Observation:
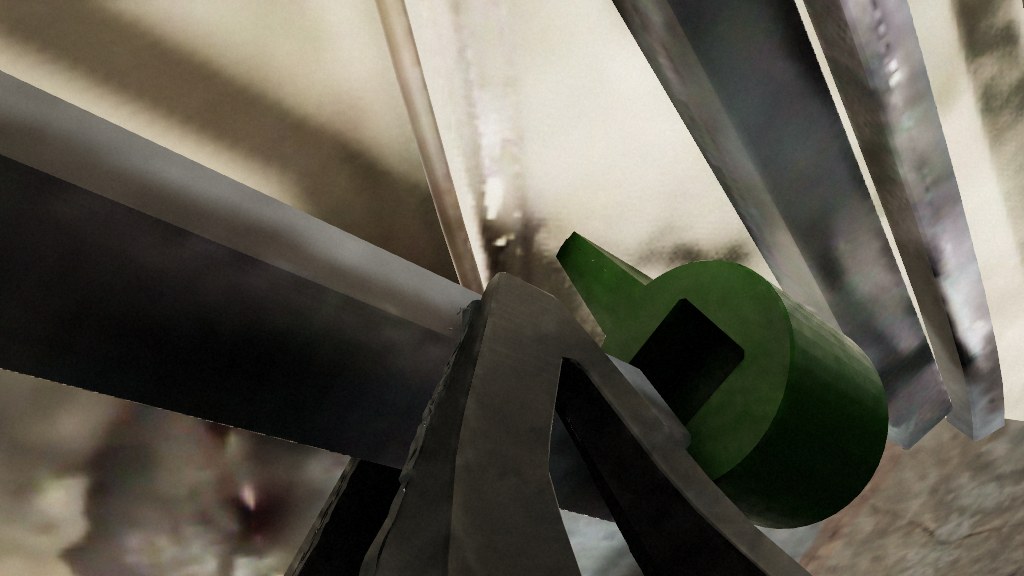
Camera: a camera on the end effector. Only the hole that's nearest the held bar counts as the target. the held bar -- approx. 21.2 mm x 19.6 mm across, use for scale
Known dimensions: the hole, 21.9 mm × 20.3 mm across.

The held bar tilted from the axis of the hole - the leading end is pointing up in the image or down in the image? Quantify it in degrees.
0.5° up
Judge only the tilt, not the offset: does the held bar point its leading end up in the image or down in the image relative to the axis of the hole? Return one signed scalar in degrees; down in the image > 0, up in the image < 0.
-0.5
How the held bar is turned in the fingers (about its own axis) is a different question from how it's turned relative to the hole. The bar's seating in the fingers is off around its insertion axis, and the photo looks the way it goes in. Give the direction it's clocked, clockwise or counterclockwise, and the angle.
counterclockwise, 15.1°
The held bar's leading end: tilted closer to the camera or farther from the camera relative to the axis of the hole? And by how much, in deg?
1.4° farther
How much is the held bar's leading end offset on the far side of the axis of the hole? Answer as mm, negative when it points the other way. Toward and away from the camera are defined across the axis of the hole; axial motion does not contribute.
0.1
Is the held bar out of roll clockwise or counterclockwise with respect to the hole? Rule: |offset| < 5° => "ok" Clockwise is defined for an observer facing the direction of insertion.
ok
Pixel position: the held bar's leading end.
(626, 442)
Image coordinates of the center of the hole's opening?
(674, 367)
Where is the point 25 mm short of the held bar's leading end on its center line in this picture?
(519, 403)
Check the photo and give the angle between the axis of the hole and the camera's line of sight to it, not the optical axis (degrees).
43.5
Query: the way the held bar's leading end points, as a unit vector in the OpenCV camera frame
[0.78, 0.38, 0.49]
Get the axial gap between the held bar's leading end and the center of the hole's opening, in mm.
4.1
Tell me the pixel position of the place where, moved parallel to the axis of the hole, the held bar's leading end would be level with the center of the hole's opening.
(641, 448)
